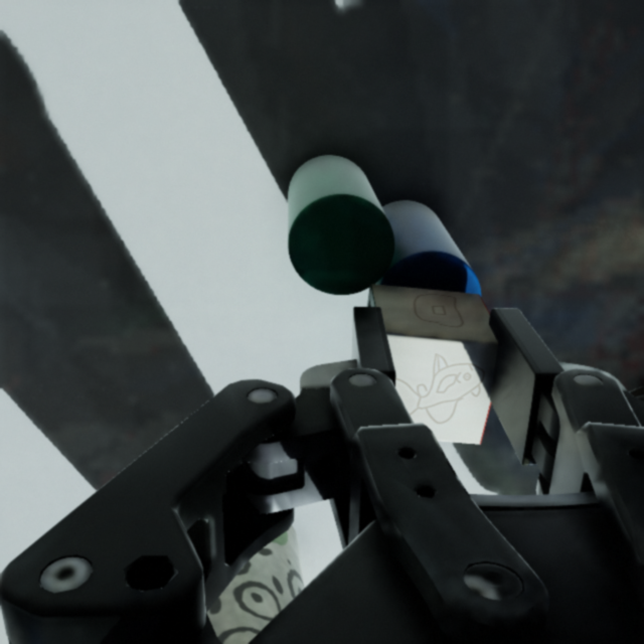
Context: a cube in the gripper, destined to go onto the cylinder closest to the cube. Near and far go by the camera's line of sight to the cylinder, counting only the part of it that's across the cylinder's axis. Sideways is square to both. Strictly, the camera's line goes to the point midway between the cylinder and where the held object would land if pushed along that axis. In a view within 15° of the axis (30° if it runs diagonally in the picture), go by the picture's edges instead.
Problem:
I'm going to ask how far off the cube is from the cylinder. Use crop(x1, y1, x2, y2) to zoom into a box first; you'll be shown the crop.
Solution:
crop(250, 190, 550, 490)
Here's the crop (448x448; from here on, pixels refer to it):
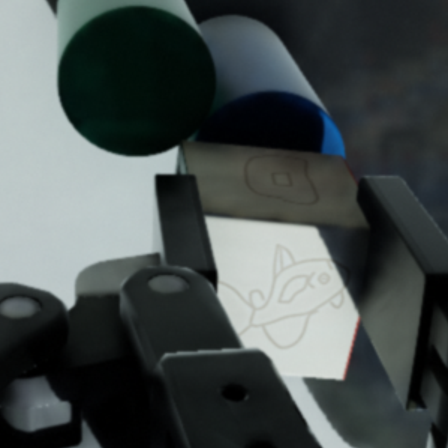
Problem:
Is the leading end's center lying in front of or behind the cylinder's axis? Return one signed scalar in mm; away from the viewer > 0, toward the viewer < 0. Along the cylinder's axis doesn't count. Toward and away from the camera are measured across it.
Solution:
7
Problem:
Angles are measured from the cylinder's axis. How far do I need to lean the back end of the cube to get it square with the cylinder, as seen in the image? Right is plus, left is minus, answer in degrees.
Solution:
2°
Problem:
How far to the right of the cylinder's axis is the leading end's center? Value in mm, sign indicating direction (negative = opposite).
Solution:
-7
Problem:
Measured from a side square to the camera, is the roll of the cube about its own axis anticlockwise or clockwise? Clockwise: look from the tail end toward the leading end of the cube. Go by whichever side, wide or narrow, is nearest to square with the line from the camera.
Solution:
Clockwise
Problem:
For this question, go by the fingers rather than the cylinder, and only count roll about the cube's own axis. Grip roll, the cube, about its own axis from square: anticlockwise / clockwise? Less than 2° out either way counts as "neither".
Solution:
Clockwise
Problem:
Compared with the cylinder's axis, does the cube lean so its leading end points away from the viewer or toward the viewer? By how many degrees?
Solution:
3° toward
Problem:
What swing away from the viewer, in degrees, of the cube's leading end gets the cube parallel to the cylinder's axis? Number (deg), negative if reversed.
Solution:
3
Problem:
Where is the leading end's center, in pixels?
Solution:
(247, 217)
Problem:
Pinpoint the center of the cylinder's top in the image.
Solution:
(267, 167)
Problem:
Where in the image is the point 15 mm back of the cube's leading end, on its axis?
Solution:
(259, 257)
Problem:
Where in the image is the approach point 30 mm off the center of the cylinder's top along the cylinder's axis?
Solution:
(299, 235)
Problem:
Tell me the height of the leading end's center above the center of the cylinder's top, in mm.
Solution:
2
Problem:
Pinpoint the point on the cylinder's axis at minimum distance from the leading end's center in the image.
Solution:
(269, 172)
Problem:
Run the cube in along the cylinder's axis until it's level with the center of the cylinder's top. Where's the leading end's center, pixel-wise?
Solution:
(245, 212)
